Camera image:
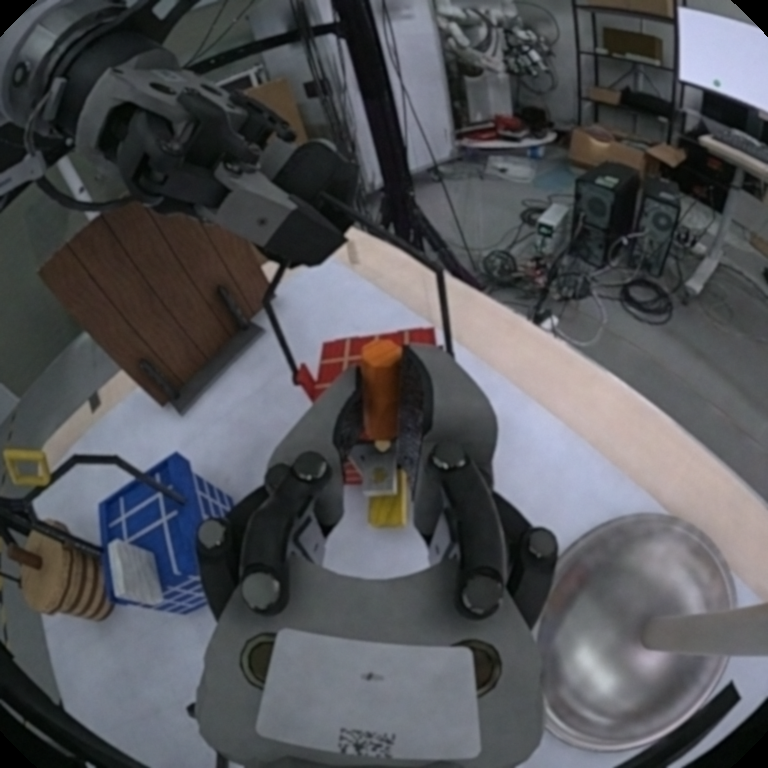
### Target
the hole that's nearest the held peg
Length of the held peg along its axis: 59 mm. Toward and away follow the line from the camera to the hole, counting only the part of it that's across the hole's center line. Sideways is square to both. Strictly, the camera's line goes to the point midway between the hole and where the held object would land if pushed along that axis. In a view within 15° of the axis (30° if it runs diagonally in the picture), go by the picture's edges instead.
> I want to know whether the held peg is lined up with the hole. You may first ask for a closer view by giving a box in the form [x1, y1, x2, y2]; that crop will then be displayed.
[330, 390, 430, 490]
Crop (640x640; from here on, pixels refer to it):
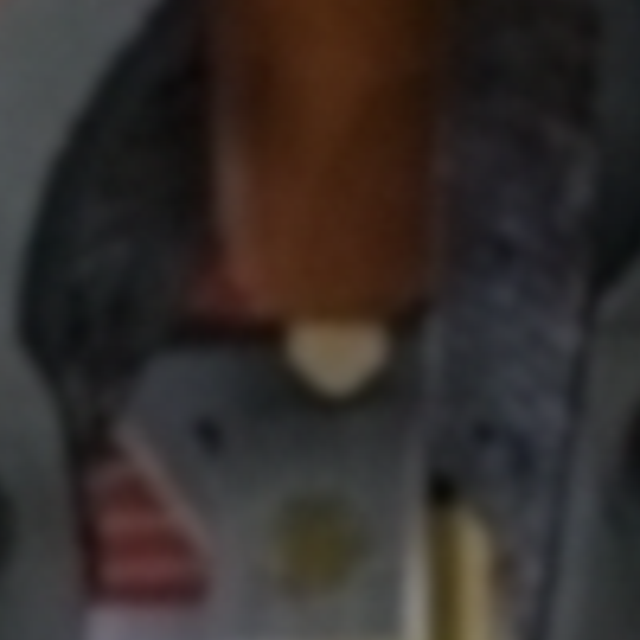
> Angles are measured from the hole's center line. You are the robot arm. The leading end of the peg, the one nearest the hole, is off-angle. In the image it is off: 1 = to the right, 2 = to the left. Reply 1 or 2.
2
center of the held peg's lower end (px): (337, 372)
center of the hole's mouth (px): (308, 539)
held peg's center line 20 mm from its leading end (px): (335, 207)
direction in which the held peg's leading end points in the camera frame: [0.00, 0.66, 0.75]
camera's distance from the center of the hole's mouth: 18.1 cm
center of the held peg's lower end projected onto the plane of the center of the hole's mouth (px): (399, 497)
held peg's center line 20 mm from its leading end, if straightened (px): (268, 232)
